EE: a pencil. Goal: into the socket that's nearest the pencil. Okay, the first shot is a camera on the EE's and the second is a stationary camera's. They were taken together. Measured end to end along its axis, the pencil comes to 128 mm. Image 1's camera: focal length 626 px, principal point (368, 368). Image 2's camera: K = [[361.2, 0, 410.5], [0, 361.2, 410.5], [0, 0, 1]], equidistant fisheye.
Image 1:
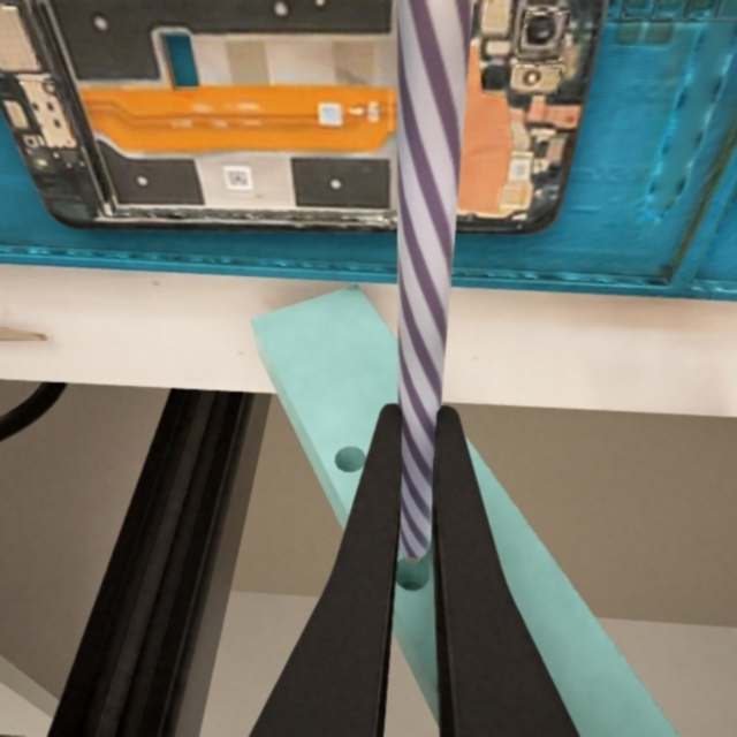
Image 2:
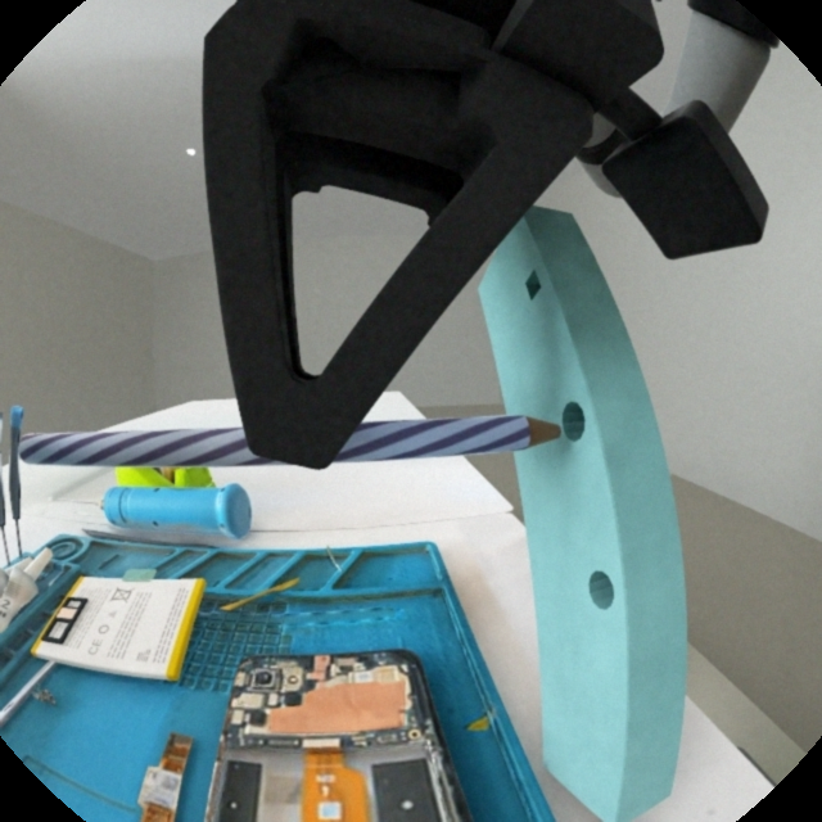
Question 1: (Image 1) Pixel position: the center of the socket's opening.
(411, 573)
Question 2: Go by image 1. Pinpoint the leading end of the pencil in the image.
(412, 558)
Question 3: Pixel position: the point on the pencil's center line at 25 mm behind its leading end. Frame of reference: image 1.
(414, 508)
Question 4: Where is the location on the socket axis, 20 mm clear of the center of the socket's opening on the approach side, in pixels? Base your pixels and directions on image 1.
(413, 534)
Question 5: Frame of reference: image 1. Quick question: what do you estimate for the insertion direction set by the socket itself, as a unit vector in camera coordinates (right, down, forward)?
[0.03, 0.67, 0.74]
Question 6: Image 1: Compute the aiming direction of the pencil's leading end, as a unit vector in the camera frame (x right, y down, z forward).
[0.04, 0.66, 0.75]
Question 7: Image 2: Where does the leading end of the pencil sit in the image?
(558, 431)
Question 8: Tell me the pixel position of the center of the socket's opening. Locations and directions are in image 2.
(573, 421)
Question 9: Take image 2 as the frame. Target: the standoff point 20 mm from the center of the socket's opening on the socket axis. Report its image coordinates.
(491, 427)
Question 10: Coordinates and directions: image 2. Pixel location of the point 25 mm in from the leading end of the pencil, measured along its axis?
(449, 438)
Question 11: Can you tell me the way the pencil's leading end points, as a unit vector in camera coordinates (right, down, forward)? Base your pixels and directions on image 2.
[0.98, -0.04, 0.18]
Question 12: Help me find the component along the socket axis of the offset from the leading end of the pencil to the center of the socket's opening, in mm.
4
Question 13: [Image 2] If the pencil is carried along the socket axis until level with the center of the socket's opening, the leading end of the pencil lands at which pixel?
(572, 429)
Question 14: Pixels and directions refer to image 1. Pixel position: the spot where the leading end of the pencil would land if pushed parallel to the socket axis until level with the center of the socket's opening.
(412, 566)
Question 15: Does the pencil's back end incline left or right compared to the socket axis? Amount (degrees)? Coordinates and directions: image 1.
0 degrees
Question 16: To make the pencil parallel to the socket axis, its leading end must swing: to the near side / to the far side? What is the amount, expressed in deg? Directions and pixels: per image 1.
1 degree to the near side
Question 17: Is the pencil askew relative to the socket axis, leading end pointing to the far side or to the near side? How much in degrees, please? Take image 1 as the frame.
1 degree to the far side
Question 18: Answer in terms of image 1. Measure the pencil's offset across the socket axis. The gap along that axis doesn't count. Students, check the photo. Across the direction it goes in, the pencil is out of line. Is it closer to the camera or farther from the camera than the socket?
Farther
